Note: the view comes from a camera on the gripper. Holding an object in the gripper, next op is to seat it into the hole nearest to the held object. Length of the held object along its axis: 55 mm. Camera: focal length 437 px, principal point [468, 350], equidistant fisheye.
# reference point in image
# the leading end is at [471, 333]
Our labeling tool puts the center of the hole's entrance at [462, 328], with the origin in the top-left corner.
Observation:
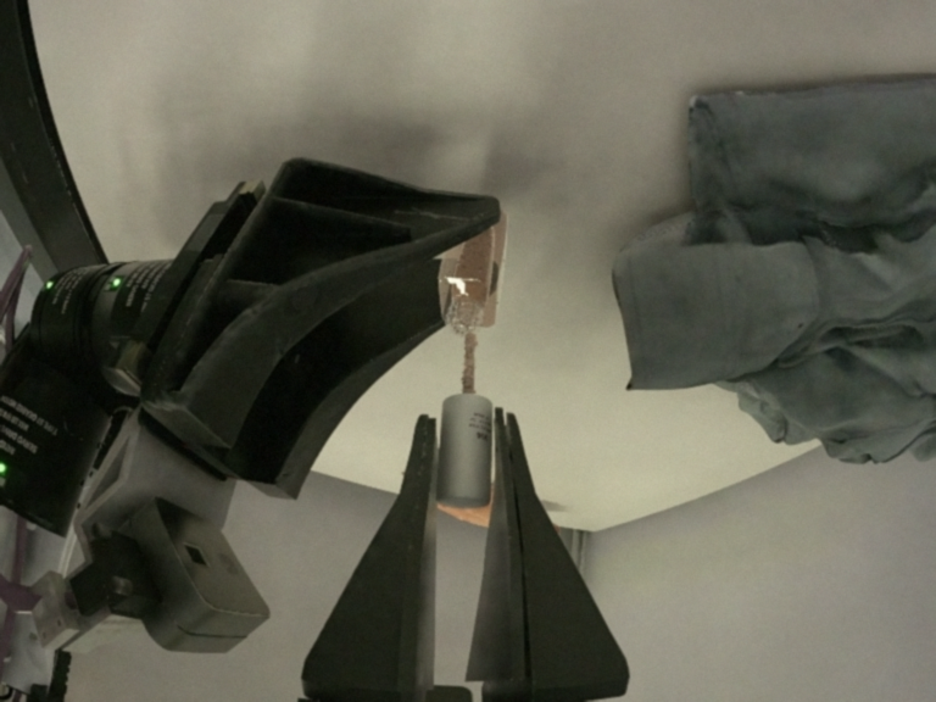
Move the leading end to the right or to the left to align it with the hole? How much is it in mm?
Left, 3.1 mm
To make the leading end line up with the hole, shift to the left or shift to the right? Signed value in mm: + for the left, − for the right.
3.1
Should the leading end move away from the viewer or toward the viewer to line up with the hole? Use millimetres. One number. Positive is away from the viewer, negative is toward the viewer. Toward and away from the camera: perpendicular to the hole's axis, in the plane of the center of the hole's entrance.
0.0
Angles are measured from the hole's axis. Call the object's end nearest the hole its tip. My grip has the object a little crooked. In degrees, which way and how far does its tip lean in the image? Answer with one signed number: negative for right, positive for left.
6.0°
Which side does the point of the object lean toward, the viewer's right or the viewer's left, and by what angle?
The viewer's left, 6.0°
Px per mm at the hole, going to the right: 3.1
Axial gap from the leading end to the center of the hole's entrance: 1.3 mm
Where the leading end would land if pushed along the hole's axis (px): [471, 330]
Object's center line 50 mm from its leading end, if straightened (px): [444, 485]
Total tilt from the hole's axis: 6.0 degrees
